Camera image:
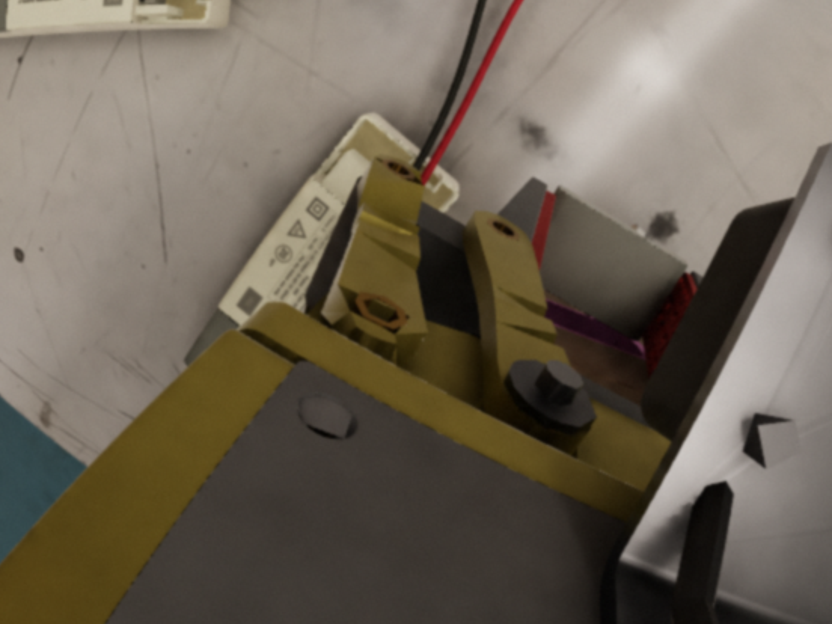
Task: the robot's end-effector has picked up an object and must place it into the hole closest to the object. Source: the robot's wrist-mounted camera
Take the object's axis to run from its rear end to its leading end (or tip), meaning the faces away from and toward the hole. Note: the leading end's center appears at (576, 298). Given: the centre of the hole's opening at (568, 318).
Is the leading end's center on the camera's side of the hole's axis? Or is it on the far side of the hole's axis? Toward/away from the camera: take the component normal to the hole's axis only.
Camera's side
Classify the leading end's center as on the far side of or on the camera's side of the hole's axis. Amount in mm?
Camera's side, 3 mm
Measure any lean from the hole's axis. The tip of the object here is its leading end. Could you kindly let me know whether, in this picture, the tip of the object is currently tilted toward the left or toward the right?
The tip is tilted toward the left.
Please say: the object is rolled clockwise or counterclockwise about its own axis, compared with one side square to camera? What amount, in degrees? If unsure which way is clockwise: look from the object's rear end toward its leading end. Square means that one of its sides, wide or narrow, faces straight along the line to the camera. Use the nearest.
Counterclockwise, 7.5°
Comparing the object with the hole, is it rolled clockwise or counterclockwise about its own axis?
Clockwise
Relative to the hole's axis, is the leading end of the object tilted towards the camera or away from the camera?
Away
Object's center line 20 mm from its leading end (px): (614, 237)
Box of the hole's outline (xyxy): [495, 283, 642, 356]
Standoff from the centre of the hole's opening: 7 mm
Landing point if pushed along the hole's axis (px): (566, 320)
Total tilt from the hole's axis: 7.1°
